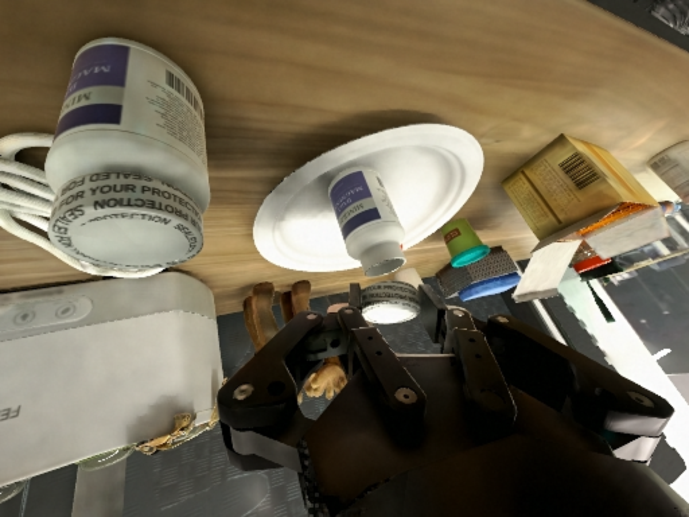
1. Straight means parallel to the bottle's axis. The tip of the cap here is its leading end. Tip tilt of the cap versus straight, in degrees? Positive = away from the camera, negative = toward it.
+14.2°
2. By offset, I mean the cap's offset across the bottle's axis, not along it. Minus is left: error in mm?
-5 mm
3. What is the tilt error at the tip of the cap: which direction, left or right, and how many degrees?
Right, 12.0°
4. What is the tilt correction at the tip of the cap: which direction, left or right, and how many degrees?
Left, 12.0°
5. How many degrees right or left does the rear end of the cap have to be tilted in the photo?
12.0° right.
